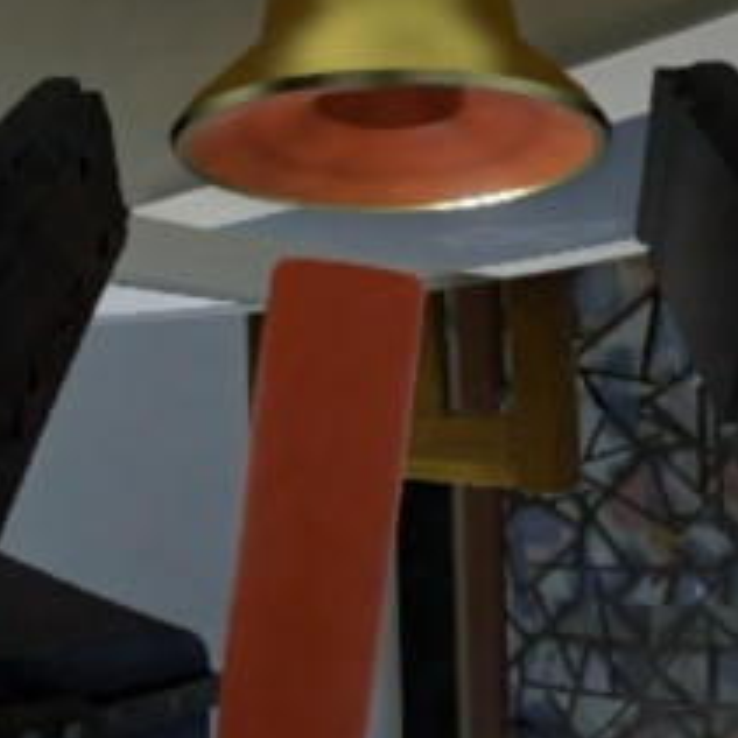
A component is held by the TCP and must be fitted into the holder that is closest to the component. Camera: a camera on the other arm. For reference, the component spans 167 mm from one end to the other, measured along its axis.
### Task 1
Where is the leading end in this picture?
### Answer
(350, 269)

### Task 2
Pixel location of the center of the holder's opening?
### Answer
(391, 163)

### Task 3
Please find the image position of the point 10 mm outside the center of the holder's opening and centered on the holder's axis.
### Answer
(394, 288)

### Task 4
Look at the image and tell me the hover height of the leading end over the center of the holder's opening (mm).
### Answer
8.7 mm

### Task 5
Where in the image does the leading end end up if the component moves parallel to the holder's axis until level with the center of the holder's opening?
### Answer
(349, 158)

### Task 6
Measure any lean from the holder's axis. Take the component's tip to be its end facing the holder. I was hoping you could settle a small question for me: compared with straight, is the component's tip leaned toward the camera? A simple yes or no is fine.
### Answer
Yes

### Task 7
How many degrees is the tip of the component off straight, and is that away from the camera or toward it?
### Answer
4°, toward the camera

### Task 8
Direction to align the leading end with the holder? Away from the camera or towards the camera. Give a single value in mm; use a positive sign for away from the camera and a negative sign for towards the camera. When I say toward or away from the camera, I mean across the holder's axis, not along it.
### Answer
1.6

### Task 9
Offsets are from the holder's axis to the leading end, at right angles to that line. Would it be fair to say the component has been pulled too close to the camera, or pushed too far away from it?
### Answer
pulled

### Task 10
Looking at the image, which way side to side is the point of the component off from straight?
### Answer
Right

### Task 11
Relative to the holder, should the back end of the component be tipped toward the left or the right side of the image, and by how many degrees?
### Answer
Toward the right side, 8 degrees

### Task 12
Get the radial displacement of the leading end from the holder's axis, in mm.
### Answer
3.6 mm
